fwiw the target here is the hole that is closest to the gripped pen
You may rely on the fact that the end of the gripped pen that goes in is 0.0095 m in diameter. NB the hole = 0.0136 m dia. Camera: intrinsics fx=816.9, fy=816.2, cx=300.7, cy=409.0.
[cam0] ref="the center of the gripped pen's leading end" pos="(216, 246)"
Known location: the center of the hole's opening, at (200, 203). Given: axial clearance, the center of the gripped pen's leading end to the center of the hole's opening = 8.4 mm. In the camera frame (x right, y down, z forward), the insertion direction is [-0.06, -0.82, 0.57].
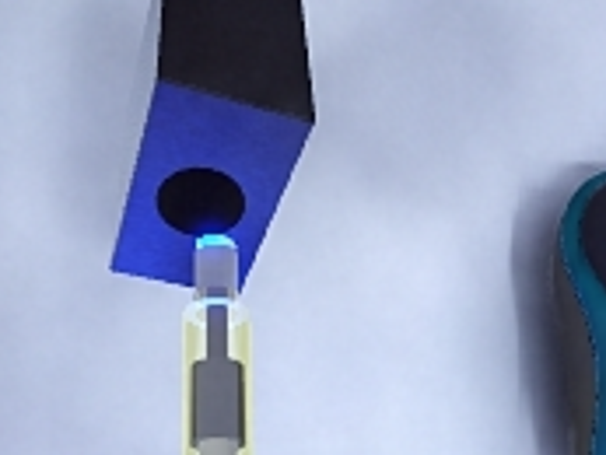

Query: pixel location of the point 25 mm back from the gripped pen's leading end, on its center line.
(217, 403)
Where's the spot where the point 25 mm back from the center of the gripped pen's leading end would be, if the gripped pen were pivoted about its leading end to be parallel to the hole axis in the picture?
(216, 380)
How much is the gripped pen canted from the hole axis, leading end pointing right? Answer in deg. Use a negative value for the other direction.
-1
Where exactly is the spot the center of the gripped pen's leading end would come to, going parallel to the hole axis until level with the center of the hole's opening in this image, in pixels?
(216, 208)
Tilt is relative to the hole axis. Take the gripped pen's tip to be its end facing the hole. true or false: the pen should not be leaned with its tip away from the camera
false
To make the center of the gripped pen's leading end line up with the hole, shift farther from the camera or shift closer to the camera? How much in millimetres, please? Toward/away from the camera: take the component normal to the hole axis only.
Closer, 0.8 mm
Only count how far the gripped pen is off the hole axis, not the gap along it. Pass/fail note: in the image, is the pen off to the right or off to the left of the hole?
Off to the right
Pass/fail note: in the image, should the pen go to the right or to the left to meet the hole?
To the left
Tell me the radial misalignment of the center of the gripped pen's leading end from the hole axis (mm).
2.5 mm
